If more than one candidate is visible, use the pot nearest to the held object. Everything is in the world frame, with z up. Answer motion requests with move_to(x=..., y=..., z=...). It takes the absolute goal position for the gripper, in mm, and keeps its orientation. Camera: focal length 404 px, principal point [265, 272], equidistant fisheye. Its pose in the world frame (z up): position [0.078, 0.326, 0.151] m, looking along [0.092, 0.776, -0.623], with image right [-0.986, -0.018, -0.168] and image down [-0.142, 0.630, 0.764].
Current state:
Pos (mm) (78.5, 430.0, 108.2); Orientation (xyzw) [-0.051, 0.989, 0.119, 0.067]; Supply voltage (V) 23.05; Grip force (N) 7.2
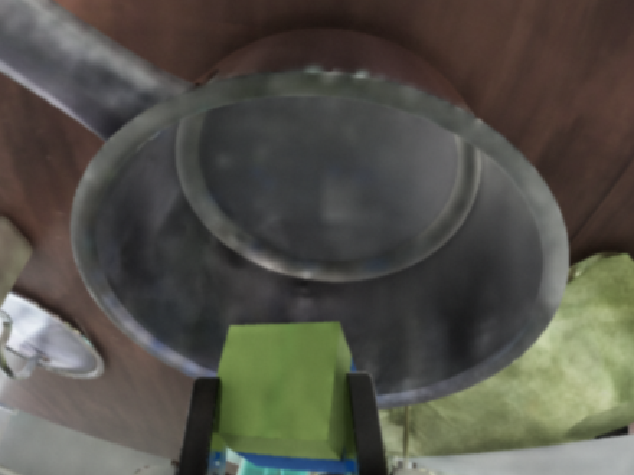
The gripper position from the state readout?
(78.5, 430.0, 108.2)
